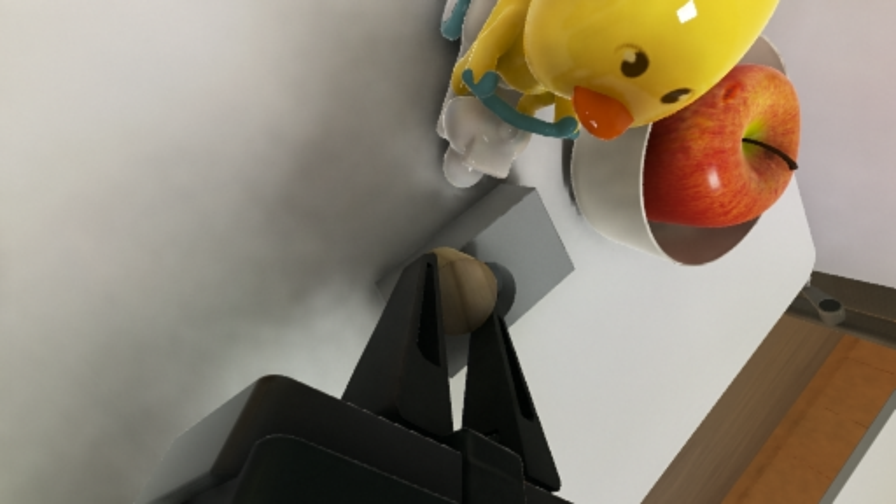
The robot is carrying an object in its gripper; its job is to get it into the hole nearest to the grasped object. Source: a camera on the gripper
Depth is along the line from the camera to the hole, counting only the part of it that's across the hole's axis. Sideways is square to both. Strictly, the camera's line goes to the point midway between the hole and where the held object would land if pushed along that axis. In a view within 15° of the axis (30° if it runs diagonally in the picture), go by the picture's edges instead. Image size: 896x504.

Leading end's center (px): [441, 281]
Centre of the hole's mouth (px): [485, 296]
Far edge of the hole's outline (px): [506, 314]
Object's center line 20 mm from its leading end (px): [461, 296]
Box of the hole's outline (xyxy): [452, 261, 515, 329]
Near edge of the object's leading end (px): [415, 261]
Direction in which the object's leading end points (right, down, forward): [-0.40, -0.20, 0.89]
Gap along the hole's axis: 1.3 mm
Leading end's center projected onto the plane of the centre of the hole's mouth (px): [440, 280]

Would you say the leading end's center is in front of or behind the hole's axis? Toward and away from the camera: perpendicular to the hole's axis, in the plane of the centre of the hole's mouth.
In front

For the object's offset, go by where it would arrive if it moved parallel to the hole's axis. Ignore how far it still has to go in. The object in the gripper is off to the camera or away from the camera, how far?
To the camera, 24.3 mm.

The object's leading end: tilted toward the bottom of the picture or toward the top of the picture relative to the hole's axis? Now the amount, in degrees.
Down, 3°
